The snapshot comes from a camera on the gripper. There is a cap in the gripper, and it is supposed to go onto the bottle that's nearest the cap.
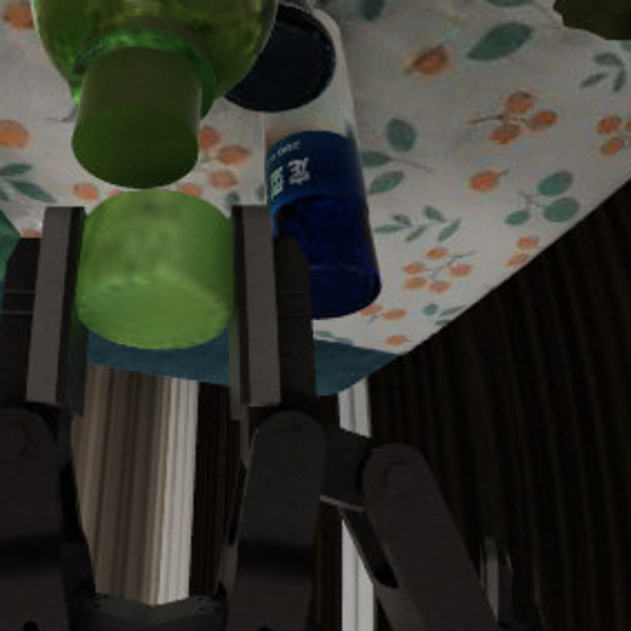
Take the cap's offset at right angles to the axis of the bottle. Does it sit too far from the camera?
Yes.

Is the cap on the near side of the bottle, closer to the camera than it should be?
No

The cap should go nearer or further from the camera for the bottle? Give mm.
Nearer, 4.6 mm.

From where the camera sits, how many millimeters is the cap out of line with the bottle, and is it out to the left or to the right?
6.3 mm, to the right

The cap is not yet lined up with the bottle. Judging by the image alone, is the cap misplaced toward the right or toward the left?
Toward the right
